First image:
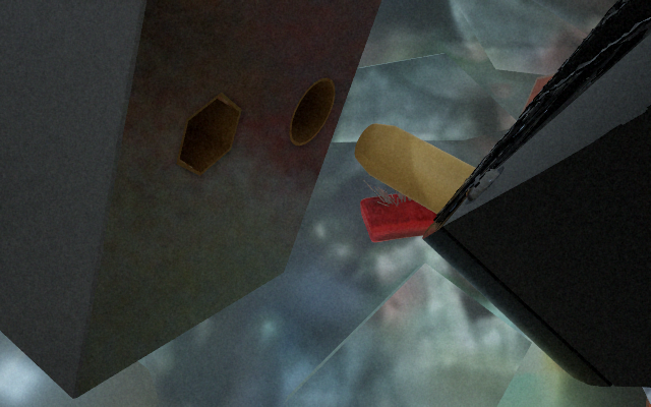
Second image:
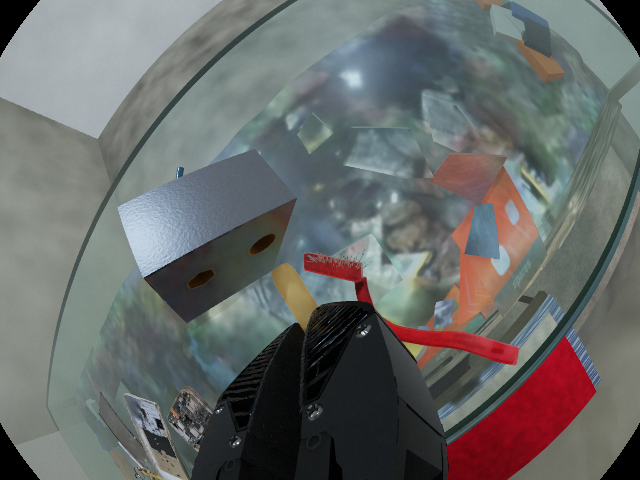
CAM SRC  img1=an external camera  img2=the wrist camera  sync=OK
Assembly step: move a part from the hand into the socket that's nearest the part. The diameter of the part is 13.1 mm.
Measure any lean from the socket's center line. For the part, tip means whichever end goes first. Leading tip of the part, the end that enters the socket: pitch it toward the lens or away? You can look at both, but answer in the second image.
Toward the lens
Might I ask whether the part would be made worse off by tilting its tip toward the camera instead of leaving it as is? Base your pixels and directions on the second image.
No
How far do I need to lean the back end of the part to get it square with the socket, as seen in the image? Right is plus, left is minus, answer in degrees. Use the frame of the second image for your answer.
6°
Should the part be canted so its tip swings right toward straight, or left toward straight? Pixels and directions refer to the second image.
Left
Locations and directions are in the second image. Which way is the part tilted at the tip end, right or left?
Right
